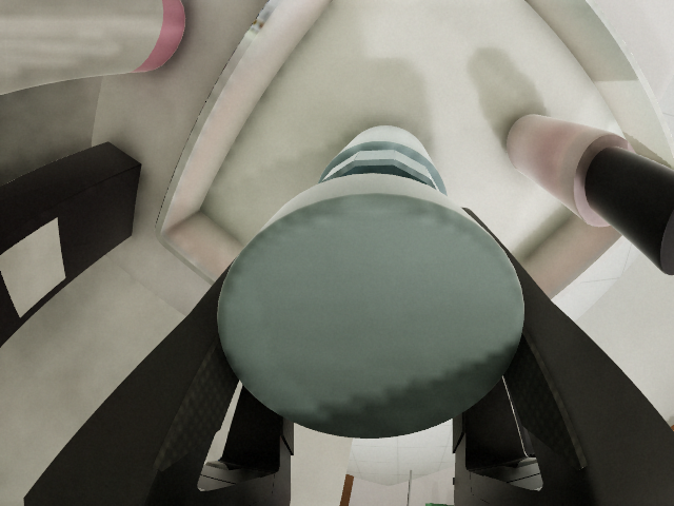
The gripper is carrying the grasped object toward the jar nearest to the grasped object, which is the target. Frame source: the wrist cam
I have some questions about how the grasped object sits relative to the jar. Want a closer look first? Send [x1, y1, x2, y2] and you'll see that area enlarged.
[220, 90, 550, 420]
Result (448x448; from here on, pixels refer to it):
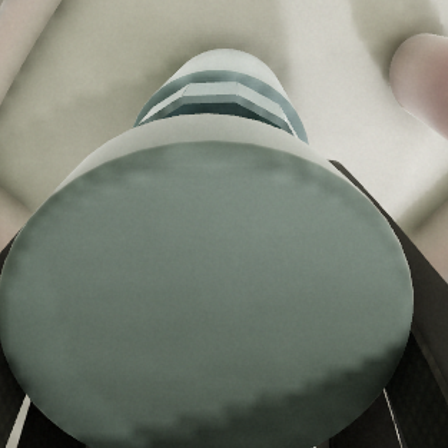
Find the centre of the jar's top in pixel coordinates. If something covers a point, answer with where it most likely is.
(214, 189)
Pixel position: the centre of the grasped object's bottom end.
(204, 280)
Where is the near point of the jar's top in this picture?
(226, 93)
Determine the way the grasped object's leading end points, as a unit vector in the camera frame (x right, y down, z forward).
[0.08, -0.41, 0.91]
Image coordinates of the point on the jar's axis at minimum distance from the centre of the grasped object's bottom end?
(199, 278)
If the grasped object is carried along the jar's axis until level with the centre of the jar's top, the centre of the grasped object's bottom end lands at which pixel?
(216, 190)
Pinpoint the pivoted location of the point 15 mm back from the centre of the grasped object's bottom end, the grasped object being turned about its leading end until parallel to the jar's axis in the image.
(188, 372)
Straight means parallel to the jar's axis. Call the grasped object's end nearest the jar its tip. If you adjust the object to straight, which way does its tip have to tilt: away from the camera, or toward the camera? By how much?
Toward the camera, 6.1 degrees
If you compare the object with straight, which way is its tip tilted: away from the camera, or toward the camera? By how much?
Away from the camera, 6.1 degrees
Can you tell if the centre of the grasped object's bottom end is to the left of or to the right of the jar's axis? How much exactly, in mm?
Right, 0.5 mm
